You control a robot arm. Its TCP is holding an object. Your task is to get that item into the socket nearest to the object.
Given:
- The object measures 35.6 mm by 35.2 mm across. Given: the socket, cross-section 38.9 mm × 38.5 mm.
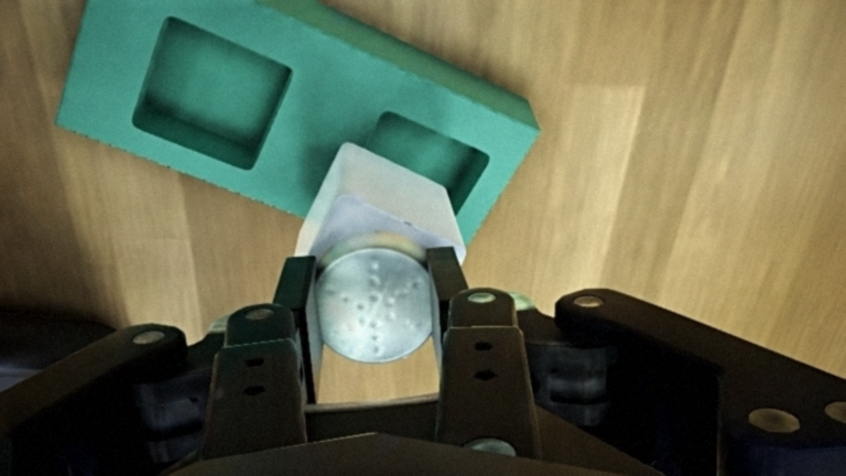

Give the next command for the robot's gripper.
Tilt the object's back end 13° further from the camera, pivoting on its leading end. Shift the object 13.2 mm to the right and 1.9 mm nearer to the camera. Then push it straight in.

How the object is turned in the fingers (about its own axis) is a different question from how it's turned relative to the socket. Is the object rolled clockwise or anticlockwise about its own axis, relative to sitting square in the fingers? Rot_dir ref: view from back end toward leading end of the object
Clockwise

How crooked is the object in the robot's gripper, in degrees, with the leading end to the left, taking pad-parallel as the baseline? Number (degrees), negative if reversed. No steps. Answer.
0
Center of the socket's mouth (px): (412, 180)
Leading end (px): (372, 212)
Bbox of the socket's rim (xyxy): [334, 108, 493, 245]
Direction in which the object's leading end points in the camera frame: [-0.07, -0.37, 0.93]
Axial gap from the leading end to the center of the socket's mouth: 15.1 mm
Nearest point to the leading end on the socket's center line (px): (414, 205)
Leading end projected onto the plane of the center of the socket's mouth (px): (372, 187)
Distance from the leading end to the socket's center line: 13.4 mm
